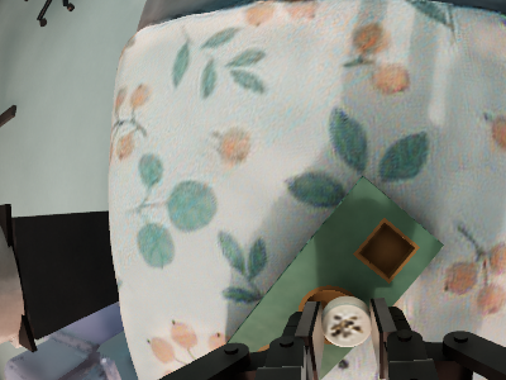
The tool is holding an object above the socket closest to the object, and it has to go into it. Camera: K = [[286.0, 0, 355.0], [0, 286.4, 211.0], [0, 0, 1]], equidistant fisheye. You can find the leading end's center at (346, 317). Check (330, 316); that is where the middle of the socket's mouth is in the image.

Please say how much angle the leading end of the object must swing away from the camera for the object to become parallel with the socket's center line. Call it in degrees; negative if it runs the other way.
0
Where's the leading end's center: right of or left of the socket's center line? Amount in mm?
8.3 mm right
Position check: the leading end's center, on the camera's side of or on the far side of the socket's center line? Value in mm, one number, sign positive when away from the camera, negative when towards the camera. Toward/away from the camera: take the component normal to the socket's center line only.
-1.9
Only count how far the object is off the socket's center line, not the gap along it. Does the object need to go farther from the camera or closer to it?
Farther from the camera, by 1.9 mm.
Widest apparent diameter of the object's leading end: 48 px
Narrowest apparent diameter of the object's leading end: 43 px
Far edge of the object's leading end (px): (345, 338)
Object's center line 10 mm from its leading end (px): (346, 326)
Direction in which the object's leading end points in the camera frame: [-0.03, -0.04, 1.00]
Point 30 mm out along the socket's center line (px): (326, 344)
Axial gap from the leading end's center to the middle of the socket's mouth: 4.8 mm
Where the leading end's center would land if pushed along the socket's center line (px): (346, 313)
